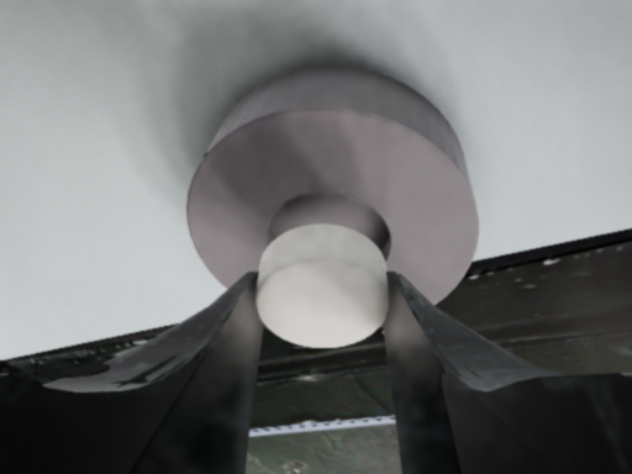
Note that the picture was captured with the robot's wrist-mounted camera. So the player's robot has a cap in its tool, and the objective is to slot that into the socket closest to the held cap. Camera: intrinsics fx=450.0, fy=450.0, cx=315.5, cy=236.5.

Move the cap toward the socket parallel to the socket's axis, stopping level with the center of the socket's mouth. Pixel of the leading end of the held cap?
(328, 238)
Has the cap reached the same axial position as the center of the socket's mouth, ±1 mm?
No
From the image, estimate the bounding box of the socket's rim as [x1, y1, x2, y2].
[265, 191, 390, 285]
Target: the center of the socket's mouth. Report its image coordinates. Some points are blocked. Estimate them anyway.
(327, 242)
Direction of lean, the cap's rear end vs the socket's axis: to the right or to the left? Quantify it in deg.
Right, 5°
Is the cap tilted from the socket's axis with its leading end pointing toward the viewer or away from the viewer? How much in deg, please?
Away, 2°
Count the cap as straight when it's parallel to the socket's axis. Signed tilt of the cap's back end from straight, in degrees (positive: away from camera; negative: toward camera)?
-2°
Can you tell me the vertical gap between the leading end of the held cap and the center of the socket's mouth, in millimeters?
18 mm
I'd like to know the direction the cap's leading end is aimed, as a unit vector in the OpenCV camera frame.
[0.03, -0.64, 0.77]
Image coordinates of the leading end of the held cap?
(322, 273)
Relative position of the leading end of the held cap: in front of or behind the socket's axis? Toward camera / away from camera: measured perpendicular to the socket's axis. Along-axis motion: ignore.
In front
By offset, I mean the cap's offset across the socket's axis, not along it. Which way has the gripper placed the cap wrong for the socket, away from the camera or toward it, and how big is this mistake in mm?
Toward the camera, 2 mm.
